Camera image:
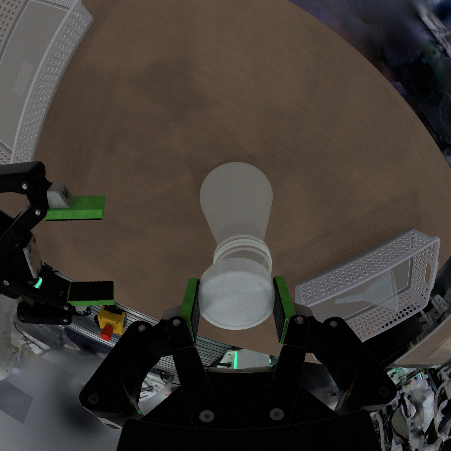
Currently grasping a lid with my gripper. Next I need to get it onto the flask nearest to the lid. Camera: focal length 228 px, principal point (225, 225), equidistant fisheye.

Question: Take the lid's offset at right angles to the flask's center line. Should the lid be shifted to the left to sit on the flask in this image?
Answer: No
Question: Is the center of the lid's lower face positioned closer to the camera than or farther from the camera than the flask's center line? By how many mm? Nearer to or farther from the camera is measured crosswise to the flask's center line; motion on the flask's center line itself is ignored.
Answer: 3.2 mm farther
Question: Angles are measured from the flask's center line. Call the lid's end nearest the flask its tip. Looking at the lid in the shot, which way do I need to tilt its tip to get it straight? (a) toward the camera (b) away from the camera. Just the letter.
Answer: a
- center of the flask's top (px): (243, 271)
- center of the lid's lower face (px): (236, 288)
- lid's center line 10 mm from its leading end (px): (236, 296)
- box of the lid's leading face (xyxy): [199, 256, 272, 313]
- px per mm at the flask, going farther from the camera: 1.0
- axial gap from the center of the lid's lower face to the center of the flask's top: 14.5 mm
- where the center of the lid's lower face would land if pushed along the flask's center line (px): (235, 275)
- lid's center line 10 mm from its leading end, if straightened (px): (236, 297)
